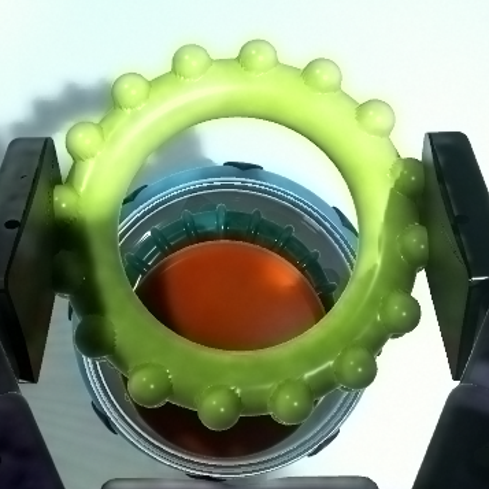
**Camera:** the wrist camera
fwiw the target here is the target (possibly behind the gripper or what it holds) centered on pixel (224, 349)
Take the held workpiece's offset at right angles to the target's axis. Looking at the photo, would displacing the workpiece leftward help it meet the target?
Yes
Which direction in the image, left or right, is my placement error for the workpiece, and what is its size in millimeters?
Right, 3 mm
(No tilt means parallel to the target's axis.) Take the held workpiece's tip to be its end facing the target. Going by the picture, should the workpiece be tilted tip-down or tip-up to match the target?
tip-up
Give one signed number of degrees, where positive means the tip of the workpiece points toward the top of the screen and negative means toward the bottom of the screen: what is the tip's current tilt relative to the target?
-7
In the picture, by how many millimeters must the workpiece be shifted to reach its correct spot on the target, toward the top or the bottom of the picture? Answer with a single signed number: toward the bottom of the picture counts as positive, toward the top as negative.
+20 mm
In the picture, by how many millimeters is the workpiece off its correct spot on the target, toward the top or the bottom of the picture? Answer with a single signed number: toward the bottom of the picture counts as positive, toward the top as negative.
-20 mm
